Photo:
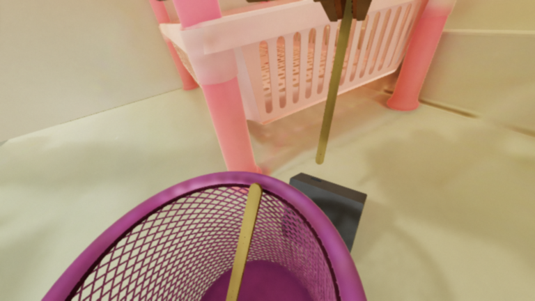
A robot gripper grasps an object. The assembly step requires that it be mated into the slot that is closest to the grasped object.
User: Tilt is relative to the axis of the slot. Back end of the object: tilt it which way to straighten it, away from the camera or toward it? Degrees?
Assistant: Away from the camera, 8°
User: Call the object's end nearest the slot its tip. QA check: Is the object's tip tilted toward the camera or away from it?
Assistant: The tip is tilted 8° away from the camera.
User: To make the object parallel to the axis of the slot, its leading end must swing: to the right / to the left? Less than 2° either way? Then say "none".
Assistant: none
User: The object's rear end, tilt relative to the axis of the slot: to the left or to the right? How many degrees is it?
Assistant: Left, 1°
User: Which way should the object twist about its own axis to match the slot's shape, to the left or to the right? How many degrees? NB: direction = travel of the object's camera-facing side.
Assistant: Unclear from this view: somewhere between 71° left and 13° left. I'd look again from closer, or from another side.
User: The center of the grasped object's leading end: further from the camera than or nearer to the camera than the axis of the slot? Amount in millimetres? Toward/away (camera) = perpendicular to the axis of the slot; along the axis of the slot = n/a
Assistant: Unclear from this view: somewhere between 7.0 mm nearer and 3.0 mm further. I'd look again from closer, or from another side.
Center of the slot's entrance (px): (316, 179)
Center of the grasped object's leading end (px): (318, 164)
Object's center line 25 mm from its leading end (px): (325, 131)
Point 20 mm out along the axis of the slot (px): (321, 154)
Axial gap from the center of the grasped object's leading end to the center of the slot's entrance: 12.2 mm
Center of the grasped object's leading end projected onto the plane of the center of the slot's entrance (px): (315, 179)
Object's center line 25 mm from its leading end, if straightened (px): (326, 130)
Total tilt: 8°
